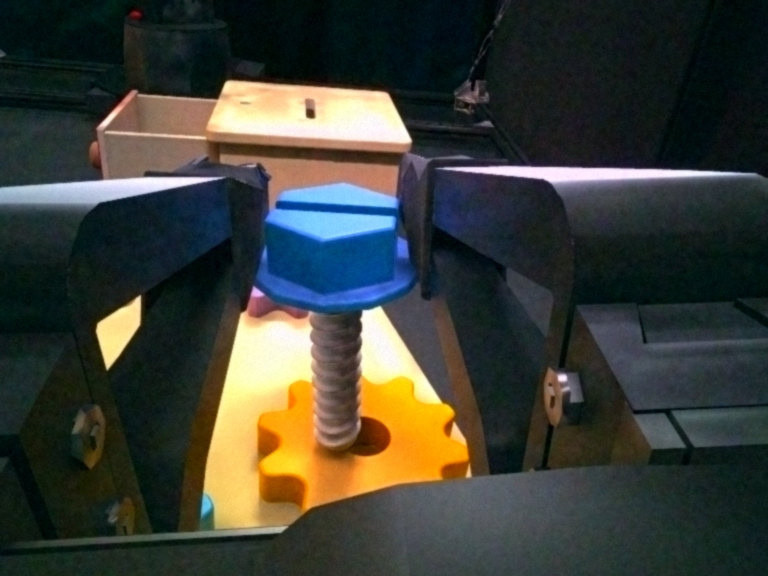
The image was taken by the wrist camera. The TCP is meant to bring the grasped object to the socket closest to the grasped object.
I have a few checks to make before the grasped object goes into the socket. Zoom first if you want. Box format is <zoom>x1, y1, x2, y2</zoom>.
<zoom>210, 270, 450, 510</zoom>
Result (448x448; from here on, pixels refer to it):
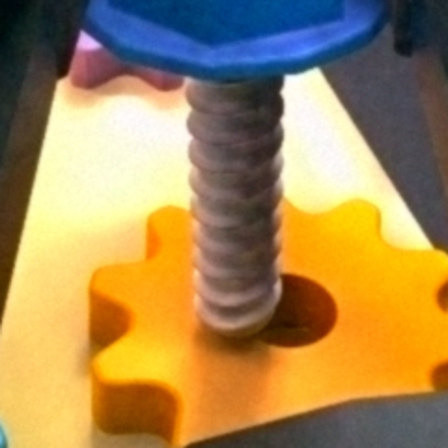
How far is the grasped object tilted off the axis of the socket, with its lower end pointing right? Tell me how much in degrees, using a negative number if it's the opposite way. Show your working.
Lower end at [237, 306]
30 mm back along its center line: [234, 116]
If it were straight, that would be at [253, 117]
The difference has a component of 18.4 px left
At about 8.63 px/mm, that's 18.4 / 8.63 = 2.1 mm
Its upper end leans asin(2.1 / 30) = 4° that way, so its lower end points right
Final answer: 4
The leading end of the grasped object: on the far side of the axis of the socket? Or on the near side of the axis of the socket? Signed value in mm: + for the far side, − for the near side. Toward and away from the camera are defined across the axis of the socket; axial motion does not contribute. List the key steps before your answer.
Lower end at [237, 306], socket at [286, 308]
Gap along the axis ≈ 3.2 mm
Pushed straight in, it lands at [235, 324]
Its miss has a component of 20.3 px to the near side
Scale that way ≈ 5.48 px/mm
Offset = 20.3 / 5.48 = 3.7 mm
Final answer: -3.7
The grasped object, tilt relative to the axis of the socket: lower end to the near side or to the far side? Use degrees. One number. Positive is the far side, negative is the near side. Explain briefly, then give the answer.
If it were straight, the grasped object would be seen about 46° from end-on
It's seen about 46° from end-on
Its upper end leans 46 - 46 = 0°
Final answer: 0
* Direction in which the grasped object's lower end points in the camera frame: [-0.03, 0.86, 0.51]
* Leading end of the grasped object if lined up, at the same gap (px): [288, 291]
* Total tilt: 4°
